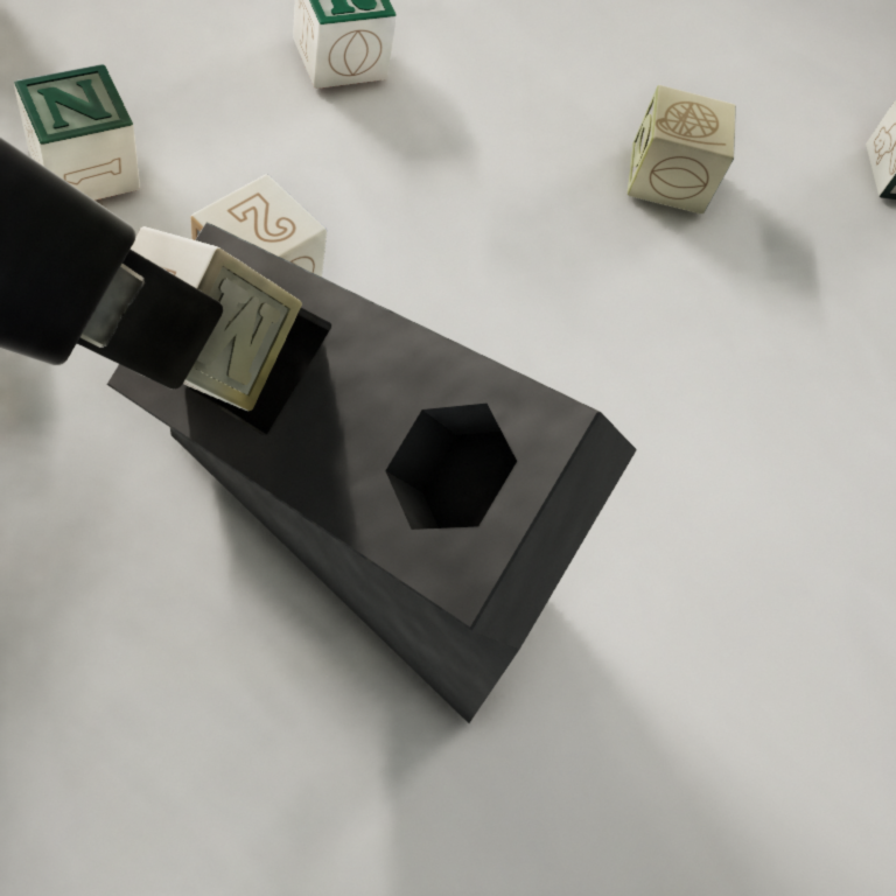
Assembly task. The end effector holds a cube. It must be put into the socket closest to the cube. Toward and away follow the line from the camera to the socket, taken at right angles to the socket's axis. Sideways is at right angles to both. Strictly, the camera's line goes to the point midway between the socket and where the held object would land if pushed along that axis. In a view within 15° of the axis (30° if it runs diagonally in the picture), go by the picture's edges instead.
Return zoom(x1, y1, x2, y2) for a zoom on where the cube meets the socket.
zoom(130, 190, 430, 490)
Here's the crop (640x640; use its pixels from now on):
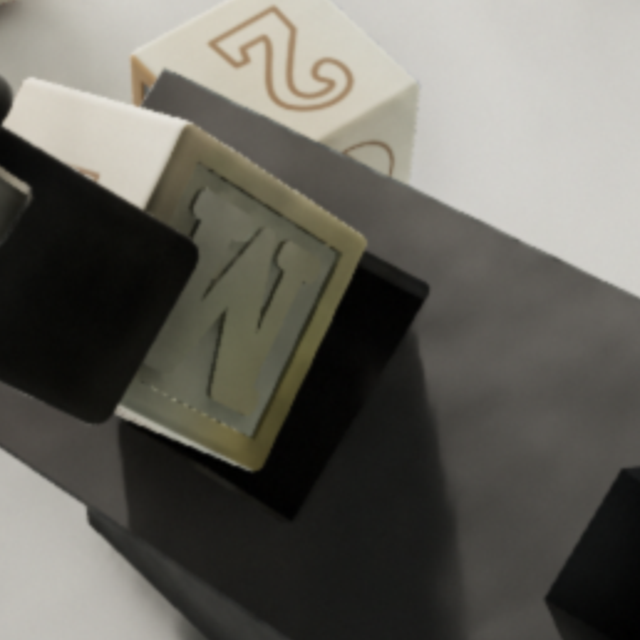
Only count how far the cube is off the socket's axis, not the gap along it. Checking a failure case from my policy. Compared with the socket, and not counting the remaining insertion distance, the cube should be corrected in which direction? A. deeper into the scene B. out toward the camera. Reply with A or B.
B
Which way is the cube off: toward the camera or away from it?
Away from the camera, 4 mm.
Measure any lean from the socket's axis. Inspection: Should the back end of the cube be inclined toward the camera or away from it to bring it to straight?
The back end should be inclined 5° toward the camera.
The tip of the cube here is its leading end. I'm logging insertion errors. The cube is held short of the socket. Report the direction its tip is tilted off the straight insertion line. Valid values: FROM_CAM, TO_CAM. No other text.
TO_CAM
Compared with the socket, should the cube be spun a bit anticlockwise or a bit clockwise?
clockwise
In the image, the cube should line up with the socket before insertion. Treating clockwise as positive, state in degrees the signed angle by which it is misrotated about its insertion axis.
-6°
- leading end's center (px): [234, 327]
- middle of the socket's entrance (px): [269, 353]
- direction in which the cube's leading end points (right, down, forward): [0.53, 0.31, 0.79]
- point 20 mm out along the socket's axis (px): [161, 284]
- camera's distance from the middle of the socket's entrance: 26.9 cm
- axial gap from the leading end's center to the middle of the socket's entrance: 3 mm
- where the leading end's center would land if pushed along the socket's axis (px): [249, 337]
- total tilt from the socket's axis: 6°
